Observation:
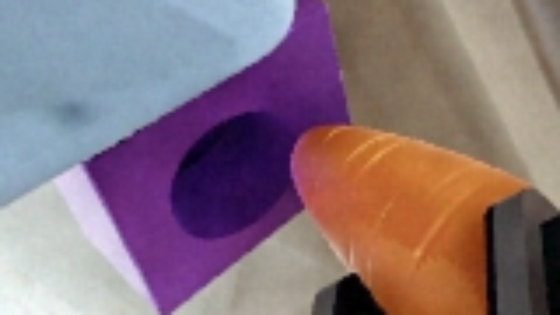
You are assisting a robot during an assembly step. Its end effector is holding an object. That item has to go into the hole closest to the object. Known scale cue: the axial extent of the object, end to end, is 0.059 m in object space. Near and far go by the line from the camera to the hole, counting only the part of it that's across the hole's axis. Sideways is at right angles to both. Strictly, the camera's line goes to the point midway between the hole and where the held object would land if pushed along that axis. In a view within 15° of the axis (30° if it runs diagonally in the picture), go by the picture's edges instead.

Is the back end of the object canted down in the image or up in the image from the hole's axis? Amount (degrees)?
2 degrees up
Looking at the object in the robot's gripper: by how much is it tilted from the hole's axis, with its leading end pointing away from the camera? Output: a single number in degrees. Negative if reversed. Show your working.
If it were straight, the object would be seen about 52° from end-on
It's seen about 55° from end-on
Its back end leans 55 - 52 = 3° farther from the camera, so its leading end points closer to the camera
Final answer: -3
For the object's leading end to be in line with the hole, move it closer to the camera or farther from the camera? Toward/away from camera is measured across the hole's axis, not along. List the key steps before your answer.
Leading end at x=301, y=145, hole at x=238, y=175
Gap along the axis ≈ 0.3 mm
Pushed straight in, it lands at x=300, y=145
Its miss has a component of 29.3 px farther from the camera
Scale that way ≈ 3.49 px/mm
Offset = 29.3 / 3.49 = 8.4 mm
Final answer: Closer
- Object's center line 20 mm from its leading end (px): x=378, y=198
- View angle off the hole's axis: 50 degrees
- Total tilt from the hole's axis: 4 degrees
